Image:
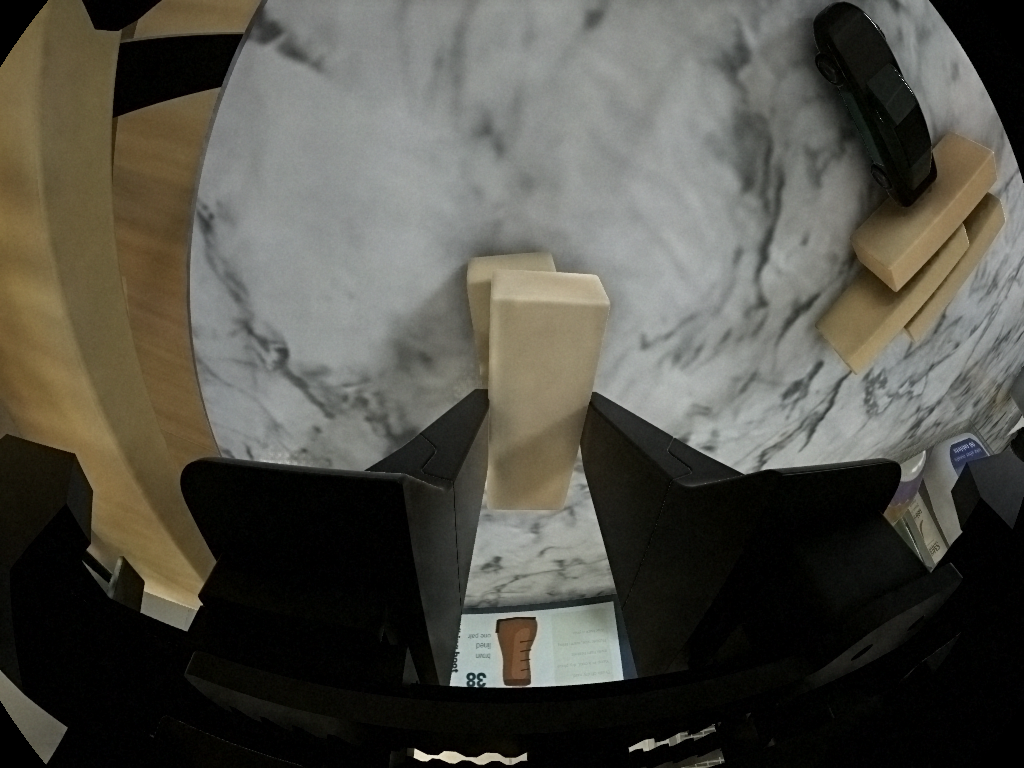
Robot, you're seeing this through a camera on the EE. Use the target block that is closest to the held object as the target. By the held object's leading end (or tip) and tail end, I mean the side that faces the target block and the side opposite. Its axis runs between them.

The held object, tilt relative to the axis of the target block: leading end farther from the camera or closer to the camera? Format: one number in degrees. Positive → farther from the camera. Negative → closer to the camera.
3.7
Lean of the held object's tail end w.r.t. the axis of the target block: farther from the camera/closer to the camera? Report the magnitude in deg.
3.7 degrees closer
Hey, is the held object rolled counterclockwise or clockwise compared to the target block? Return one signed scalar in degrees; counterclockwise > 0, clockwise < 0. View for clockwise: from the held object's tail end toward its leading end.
-7.1
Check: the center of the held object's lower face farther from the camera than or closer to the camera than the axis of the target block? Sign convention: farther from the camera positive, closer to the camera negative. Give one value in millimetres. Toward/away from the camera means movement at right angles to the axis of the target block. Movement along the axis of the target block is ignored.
-6.6
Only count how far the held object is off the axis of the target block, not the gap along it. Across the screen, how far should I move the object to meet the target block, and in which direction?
3.5 mm to the left
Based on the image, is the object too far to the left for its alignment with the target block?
No
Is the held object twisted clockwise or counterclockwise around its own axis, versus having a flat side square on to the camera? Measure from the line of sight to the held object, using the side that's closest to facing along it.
Clockwise
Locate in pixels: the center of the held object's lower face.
(533, 393)
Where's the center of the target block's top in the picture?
(520, 382)
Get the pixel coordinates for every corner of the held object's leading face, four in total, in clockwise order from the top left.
(492, 267), (598, 273), (559, 476), (487, 475)
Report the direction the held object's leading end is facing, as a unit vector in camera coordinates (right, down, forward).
[-0.02, -0.63, 0.77]
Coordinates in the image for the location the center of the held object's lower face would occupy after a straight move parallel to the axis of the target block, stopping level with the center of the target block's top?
(530, 365)
